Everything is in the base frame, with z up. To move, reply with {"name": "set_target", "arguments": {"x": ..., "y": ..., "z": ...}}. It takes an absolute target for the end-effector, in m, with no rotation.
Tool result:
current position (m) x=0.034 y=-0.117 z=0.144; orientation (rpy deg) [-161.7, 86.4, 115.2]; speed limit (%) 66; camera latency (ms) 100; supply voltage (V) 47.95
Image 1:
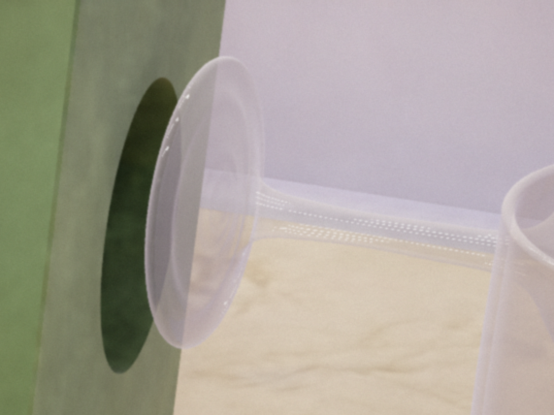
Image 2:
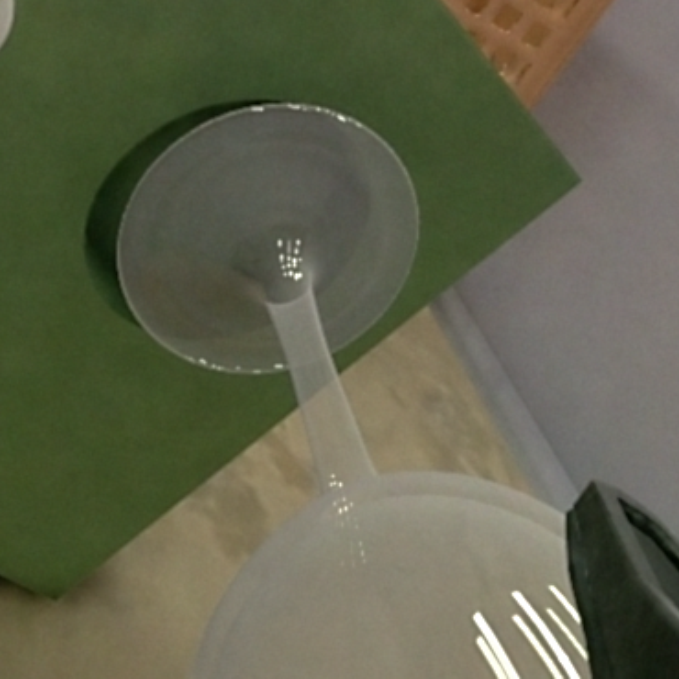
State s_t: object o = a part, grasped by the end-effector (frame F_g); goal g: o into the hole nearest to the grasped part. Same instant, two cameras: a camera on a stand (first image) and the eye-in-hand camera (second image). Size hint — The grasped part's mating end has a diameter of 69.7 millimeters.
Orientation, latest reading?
[-161.7, 86.4, 115.2]
